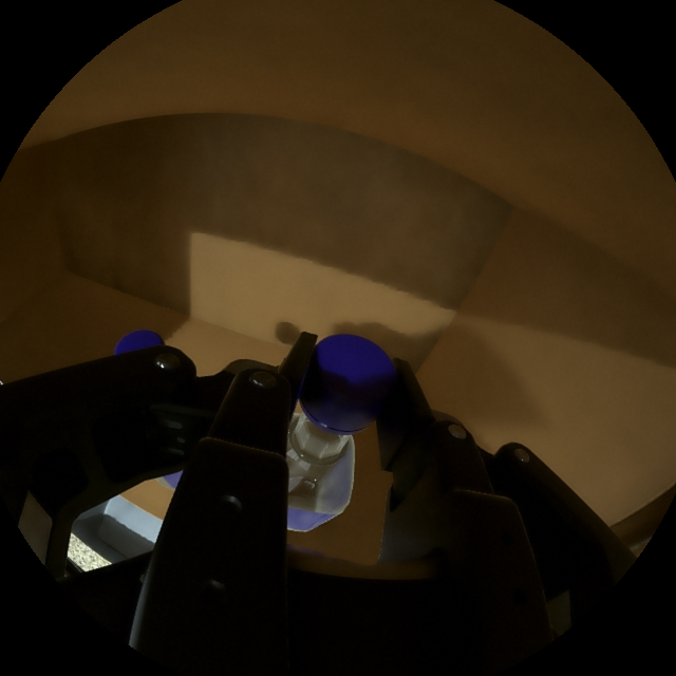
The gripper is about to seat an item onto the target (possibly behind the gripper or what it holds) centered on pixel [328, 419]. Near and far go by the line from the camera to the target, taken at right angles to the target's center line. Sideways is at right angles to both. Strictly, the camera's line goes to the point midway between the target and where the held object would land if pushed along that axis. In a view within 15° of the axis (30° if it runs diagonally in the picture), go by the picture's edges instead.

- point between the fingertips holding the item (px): [347, 370]
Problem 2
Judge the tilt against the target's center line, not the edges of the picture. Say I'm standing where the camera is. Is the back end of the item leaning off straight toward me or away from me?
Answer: Toward
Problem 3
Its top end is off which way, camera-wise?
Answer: Toward the camera.
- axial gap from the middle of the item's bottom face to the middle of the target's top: 24.8 mm
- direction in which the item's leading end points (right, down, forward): [-0.26, 0.67, 0.70]
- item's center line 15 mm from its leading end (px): [352, 373]
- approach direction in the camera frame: [-0.28, 0.74, 0.62]
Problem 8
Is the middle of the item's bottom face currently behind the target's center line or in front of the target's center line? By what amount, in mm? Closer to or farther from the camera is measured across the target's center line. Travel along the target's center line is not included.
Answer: in front, 5.6 mm
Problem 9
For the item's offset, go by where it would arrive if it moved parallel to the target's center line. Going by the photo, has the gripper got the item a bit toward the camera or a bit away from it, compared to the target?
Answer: A bit toward the camera, 5.6 mm.
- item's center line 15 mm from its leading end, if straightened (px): [353, 370]
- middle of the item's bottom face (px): [339, 396]
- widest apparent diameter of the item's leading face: 83 px
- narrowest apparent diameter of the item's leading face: 69 px
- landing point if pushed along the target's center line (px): [323, 428]
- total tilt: 6°
